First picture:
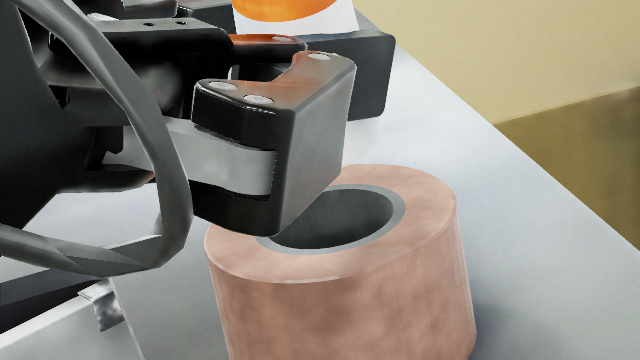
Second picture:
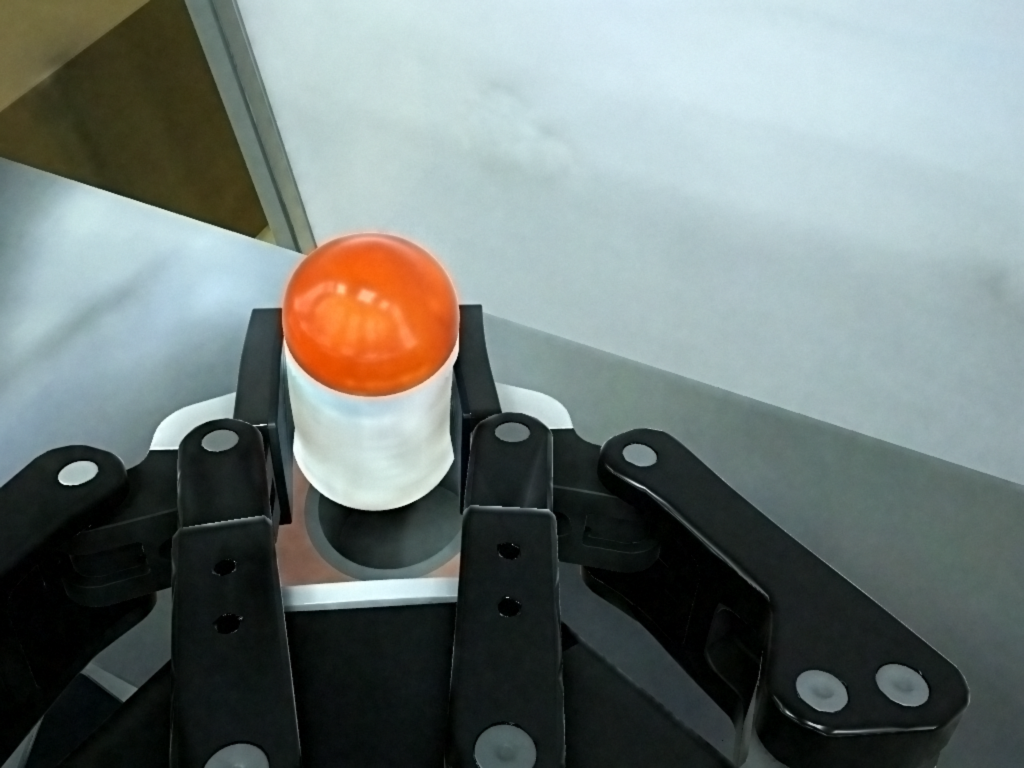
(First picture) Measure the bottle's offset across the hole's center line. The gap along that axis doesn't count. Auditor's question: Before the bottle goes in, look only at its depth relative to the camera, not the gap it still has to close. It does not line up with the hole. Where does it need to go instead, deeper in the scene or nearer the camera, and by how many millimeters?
Nearer the camera, 1 mm

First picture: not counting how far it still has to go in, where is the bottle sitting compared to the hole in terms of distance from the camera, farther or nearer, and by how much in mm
farther, 1 mm

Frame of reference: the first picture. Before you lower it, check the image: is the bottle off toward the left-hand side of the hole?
No

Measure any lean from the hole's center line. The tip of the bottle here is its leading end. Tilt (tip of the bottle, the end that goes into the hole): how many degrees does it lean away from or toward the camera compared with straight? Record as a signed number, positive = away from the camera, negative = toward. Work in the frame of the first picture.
13°
